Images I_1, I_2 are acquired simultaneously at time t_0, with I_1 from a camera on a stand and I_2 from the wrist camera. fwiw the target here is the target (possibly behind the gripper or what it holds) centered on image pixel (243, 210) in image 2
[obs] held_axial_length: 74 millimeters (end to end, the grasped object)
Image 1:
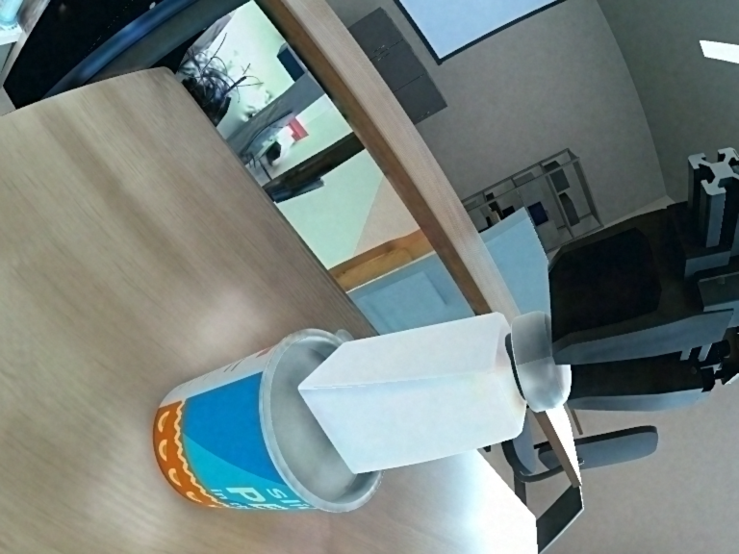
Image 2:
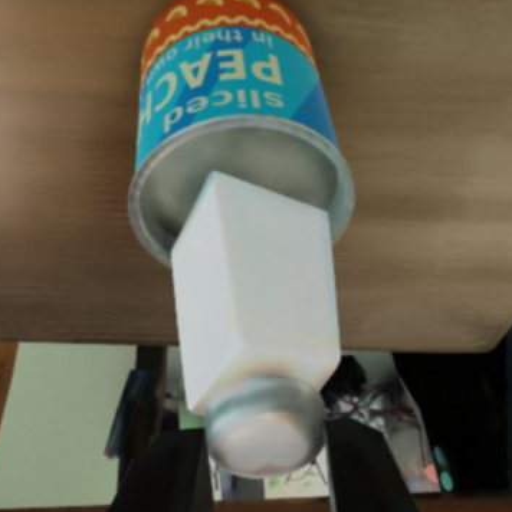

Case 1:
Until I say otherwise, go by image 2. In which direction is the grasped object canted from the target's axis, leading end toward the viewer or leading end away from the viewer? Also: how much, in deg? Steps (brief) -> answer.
If it were straight, the grasped object would be seen about 46° from end-on
It's seen about 40° from end-on
Its tail end leans 46 - 40 = 6° toward the viewer, so its leading end points away from the viewer
So: Away, 6°

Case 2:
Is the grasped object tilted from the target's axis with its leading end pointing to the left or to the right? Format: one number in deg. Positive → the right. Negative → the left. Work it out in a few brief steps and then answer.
Leading end at (247,231)
50 mm back along its center line: (262,365)
If it were straight, that would be at (262,378)
The difference has a component of 2.0 px to the right
At about 4.17 px/mm, that's 2.0 / 4.17 = 0.5 mm
Its tail end leans asin(0.5 / 50) = 1° that way, so its leading end points to the left
So: -1

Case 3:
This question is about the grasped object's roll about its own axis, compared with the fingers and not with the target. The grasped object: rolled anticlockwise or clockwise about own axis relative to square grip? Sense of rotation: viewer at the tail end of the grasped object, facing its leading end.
Clockwise

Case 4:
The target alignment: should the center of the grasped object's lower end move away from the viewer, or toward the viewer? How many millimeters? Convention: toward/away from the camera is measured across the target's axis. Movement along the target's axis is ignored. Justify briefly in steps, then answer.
Image 2: leading end at (247,231), target at (243,210)
Image 1: leading end at (347,404), target at (335,417)
Let g be the gap along the axis, d the offset away from image 2's camera, and s the offset to the right in image 2
s ≈ 0.3 mm
In image 2 it looks 6.4 mm out along the axis: 0.7 g + 0.72 d = 6.4
In image 1 it looks -3.5 mm across the axis (down is positive): -0.87 d - 0.49 s = -3.5
Solving: g = 5.2 mm, d = 3.9 mm
So: Toward, 3.9 mm

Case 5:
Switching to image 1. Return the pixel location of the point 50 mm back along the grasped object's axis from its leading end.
(485,377)

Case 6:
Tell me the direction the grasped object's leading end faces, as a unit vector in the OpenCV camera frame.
[-0.80, 0.32, 0.50]

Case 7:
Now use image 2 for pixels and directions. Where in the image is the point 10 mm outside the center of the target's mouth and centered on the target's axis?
(246,234)

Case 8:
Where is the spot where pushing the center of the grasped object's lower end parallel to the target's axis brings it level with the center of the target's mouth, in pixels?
(245,219)

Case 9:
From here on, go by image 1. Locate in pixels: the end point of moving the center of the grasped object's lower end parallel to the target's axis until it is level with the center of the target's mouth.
(335,407)

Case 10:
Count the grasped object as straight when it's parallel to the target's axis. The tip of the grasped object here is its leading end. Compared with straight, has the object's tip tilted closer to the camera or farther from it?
Farther from the camera.

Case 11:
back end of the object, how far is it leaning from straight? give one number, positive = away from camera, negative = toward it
-4°
